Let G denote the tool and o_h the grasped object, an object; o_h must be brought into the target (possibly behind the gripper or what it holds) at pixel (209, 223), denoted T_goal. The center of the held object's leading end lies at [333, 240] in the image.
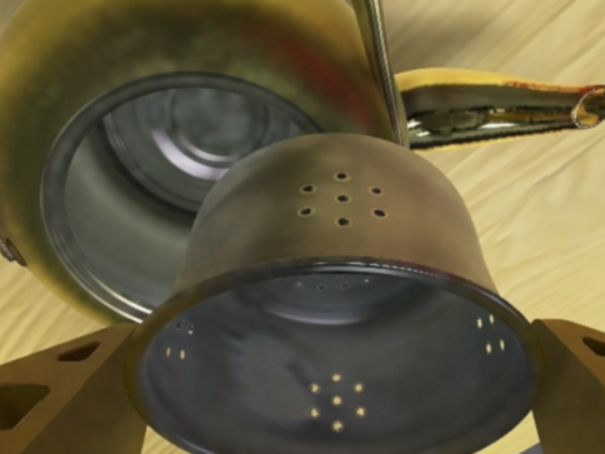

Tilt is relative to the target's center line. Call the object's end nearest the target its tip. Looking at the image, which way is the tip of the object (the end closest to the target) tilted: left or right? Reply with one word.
right

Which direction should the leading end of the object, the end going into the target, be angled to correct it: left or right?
left

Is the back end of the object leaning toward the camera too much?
No

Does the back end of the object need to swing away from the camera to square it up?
No

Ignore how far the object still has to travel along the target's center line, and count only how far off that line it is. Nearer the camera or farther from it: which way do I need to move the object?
Farther from it.

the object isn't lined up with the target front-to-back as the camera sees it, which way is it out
forward, toward the camera
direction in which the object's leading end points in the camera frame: [-0.01, -0.68, 0.74]
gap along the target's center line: 16 mm
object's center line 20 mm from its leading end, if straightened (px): [348, 291]
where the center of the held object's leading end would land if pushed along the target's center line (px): [323, 208]
